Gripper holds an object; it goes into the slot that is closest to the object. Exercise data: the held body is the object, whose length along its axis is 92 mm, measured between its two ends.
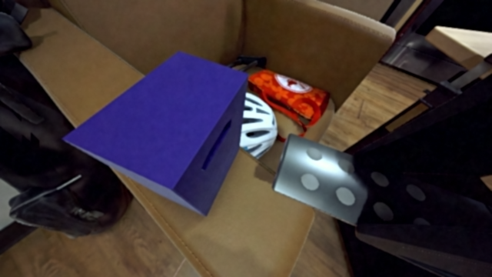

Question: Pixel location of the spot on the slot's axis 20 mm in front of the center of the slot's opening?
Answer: (253, 156)
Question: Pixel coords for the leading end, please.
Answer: (280, 159)
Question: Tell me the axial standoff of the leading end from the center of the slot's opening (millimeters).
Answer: 33 mm
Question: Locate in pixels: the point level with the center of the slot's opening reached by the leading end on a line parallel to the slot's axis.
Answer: (219, 135)
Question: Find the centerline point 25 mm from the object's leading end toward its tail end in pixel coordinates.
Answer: (332, 179)
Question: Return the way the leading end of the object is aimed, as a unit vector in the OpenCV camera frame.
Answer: [-0.92, -0.36, 0.14]
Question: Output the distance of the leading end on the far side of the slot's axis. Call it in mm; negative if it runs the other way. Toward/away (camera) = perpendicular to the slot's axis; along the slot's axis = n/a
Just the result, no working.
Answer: -3
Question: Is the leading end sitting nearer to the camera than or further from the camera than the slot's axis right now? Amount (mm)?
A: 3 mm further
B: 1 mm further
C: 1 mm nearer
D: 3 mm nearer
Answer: D
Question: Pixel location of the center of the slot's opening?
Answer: (218, 142)
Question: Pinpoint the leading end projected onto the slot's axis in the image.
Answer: (277, 166)
